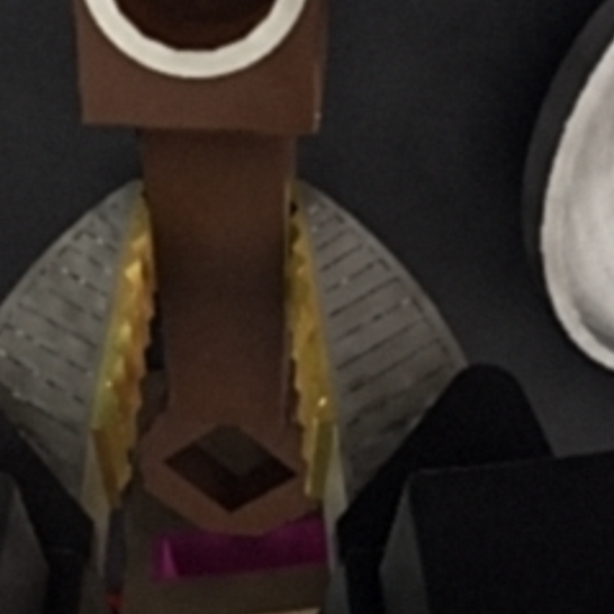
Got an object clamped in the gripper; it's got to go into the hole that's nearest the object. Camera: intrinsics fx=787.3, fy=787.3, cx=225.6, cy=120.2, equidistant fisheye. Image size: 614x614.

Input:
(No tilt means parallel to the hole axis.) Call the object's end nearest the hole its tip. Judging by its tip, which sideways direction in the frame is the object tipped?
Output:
Left

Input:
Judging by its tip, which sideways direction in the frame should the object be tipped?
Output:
Right

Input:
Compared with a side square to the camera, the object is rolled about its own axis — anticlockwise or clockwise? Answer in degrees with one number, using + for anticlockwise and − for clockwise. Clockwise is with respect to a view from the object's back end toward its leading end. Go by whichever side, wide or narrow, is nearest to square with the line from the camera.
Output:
-9

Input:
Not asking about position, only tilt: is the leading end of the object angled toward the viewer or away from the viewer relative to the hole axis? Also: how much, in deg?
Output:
2° toward

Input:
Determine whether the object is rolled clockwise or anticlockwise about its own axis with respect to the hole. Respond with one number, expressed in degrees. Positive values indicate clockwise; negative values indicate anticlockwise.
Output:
+11

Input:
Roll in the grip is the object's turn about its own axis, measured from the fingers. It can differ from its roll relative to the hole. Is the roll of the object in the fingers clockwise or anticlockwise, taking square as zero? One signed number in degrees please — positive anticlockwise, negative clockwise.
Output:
-9

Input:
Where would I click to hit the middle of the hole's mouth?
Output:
[245, 549]

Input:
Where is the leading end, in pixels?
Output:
[234, 515]

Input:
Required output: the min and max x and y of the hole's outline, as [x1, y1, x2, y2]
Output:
[163, 518, 330, 578]

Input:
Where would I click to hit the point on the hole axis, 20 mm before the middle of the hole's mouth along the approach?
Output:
[232, 487]

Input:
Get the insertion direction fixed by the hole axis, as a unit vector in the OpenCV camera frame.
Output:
[0.13, 0.92, 0.38]

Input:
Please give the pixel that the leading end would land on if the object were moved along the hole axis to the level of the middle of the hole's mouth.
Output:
[241, 550]

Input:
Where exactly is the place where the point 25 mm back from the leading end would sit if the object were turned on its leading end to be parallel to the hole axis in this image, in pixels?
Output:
[216, 426]
